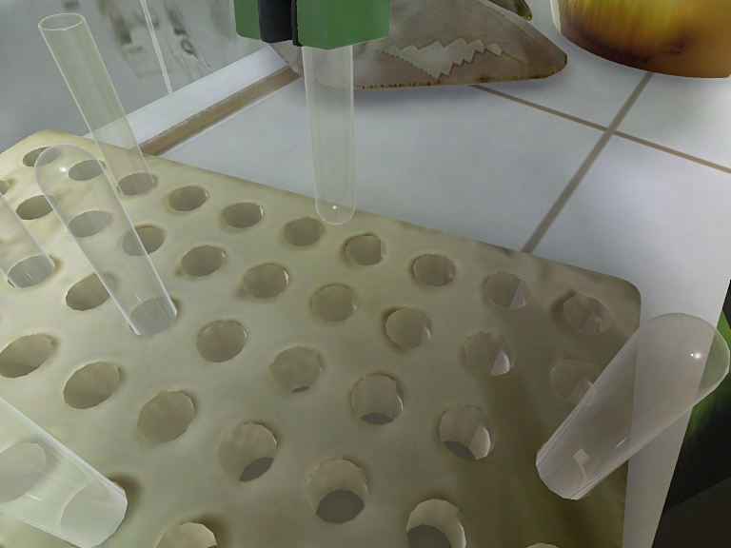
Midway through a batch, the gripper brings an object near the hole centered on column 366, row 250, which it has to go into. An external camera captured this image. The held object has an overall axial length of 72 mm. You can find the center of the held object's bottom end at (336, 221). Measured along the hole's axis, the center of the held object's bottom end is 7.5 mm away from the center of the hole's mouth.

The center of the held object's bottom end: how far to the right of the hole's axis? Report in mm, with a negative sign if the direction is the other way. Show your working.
Leading end at (336, 221), hole at (366, 250)
Gap along the axis ≈ 7.5 mm
Pushed straight in, it lands at (337, 239)
Its miss has a component of 28.3 px left
Scale that way ≈ 3.33 px/mm
Offset = 28.3 / 3.33 = 8.5 mm
So: -8.5
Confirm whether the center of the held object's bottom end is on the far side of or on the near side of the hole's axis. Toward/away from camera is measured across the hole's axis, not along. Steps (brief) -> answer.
Leading end at (336, 221), hole at (366, 250)
Gap along the axis ≈ 7.5 mm
Pushed straight in, it lands at (337, 239)
Its miss has a component of 11.2 px to the far side
Scale that way ≈ 2.38 px/mm
Offset = 11.2 / 2.38 = 4.7 mm
So: Far side
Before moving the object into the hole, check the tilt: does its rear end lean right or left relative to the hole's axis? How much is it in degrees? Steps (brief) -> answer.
Leading end at (336, 221)
30 mm back along its center line: (331, 121)
If it were straight, that would be at (331, 129)
The difference has a component of 0.8 px left
At about 4.08 px/mm, that's 0.8 / 4.08 = 0.2 mm
Its rear end leans asin(0.2 / 30) = 0° that way
So: 0 degrees
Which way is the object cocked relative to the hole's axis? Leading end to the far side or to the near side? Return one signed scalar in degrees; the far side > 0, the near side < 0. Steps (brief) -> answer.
If it were straight, the object would be seen about 47° from end-on
It's seen about 55° from end-on
Its rear end leans 55 - 47 = 8° to the far side, so its leading end points to the near side
So: -8
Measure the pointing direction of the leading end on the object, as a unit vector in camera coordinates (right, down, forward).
[0.01, 0.75, 0.66]
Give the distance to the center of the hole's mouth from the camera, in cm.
13.8 cm
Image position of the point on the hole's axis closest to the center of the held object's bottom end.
(366, 231)
